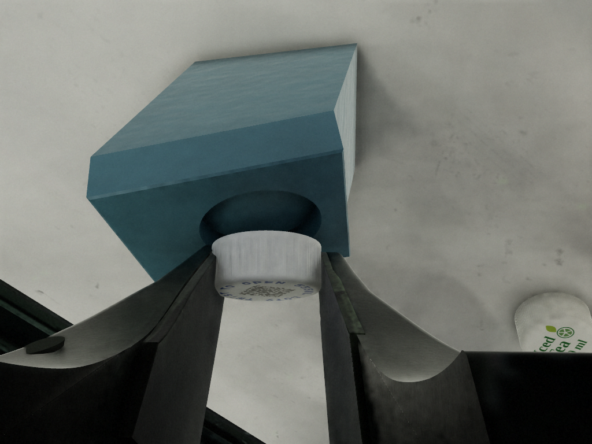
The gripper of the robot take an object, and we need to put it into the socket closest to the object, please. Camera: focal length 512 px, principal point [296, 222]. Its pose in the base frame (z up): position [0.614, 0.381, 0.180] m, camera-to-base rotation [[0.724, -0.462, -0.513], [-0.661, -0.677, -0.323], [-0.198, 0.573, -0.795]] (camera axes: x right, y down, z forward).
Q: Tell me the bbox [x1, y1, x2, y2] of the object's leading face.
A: [211, 230, 321, 261]
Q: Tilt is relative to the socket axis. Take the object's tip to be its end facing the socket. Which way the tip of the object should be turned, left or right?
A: It should be turned to the left.
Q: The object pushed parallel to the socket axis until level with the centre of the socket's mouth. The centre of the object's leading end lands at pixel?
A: [264, 227]
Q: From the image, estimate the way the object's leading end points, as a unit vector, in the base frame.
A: [0.25, 0.54, -0.80]
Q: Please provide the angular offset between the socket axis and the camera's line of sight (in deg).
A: 56.9
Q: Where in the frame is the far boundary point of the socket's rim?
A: [265, 257]
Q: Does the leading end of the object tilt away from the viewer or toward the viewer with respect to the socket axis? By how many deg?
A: 14.0° toward
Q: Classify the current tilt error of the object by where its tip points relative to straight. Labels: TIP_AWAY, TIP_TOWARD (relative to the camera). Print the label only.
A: TIP_TOWARD
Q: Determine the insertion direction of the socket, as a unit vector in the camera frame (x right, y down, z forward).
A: [-0.14, -0.83, 0.55]
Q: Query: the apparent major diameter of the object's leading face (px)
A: 109
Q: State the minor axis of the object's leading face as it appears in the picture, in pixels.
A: 32
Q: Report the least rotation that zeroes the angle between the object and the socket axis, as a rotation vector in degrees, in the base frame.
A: [-5, 13, 7]
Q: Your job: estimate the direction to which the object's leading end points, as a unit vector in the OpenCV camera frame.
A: [-0.01, -0.94, 0.34]
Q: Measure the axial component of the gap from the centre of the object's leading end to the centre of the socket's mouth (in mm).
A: 7
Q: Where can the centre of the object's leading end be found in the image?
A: [266, 247]
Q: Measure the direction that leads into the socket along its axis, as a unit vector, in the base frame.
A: [0.00, 0.47, -0.88]
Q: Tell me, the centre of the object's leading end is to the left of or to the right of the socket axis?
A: Right
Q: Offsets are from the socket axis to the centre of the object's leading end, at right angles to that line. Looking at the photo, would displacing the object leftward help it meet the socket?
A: Yes
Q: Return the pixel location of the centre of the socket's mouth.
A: [261, 227]
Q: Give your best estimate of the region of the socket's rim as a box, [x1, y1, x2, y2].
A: [199, 190, 321, 258]
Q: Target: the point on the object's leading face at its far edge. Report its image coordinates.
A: [270, 261]
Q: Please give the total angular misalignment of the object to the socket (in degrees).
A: 15.7
